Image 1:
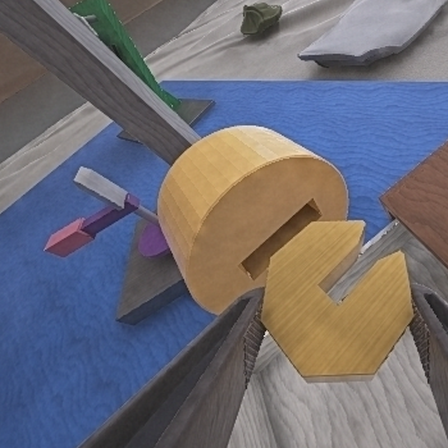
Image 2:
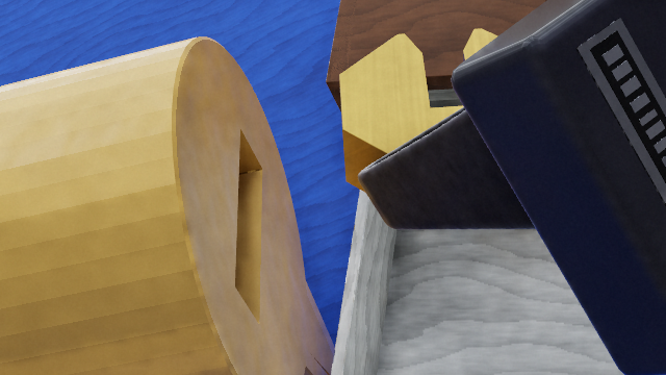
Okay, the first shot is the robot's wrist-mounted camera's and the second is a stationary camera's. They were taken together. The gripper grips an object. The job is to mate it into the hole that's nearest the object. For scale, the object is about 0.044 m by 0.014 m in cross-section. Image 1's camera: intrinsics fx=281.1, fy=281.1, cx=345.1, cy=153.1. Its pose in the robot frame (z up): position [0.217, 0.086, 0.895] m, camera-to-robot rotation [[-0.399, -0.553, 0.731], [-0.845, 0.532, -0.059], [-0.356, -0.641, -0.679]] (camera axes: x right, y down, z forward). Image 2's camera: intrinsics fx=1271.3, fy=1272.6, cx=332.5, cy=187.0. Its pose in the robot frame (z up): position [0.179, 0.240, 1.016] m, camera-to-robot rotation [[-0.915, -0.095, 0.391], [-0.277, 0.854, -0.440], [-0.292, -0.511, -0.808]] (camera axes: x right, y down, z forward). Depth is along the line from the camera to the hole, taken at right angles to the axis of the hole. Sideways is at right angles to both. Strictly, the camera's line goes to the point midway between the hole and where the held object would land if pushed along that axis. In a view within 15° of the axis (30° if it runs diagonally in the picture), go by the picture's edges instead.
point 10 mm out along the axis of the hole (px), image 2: (291, 214)
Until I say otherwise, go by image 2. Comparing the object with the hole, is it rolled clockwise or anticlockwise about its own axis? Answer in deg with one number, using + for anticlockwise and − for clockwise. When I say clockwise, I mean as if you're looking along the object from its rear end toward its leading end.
-8
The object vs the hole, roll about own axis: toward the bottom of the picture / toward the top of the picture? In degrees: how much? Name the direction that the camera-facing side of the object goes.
8° up
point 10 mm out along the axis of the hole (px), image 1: (295, 249)
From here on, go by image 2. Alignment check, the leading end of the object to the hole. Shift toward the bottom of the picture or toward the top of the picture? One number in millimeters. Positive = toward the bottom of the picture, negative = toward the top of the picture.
15.9
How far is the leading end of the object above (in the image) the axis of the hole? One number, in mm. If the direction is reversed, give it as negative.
15.9
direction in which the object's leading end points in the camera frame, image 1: [-0.73, -0.49, 0.48]
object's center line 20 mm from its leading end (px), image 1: (333, 287)
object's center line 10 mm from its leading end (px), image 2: (391, 124)
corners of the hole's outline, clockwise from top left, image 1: (237, 266), (312, 197), (322, 215), (253, 280)
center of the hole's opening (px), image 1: (284, 238)
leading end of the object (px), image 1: (294, 247)
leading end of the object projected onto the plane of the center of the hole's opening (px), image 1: (256, 209)
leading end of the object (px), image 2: (342, 127)
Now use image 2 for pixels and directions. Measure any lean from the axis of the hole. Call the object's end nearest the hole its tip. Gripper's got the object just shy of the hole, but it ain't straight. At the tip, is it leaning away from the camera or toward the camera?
Toward
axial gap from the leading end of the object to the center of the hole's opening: 29.6 mm
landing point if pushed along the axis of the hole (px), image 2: (207, 158)
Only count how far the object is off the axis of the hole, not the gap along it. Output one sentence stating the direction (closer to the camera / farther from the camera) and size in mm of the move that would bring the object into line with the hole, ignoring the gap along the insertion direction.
Move it 20.0 mm farther from the camera.
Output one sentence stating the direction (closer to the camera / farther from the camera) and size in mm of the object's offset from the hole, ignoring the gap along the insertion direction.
The object is 20.0 mm closer to the camera.
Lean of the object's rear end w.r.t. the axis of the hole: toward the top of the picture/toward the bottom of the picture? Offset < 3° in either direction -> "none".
down
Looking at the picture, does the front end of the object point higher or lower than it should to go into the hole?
higher
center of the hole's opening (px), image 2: (249, 223)
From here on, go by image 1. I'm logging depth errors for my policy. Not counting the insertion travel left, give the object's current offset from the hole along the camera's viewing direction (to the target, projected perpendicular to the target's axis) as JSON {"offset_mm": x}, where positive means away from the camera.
{"offset_mm": -25.5}
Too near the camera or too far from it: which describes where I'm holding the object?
Too near the camera.
